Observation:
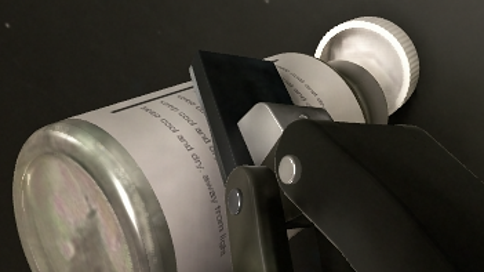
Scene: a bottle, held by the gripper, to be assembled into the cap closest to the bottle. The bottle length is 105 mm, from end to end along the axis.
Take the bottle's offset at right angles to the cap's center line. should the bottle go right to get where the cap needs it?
no

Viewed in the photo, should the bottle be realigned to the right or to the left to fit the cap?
Left

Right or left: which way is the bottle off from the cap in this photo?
It's off to the right.

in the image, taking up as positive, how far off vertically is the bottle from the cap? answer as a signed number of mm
-9.1 mm

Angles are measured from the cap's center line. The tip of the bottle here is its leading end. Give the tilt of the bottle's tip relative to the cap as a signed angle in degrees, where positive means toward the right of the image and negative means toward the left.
+10°

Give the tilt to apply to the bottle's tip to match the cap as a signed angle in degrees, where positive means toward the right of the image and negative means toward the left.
-10°
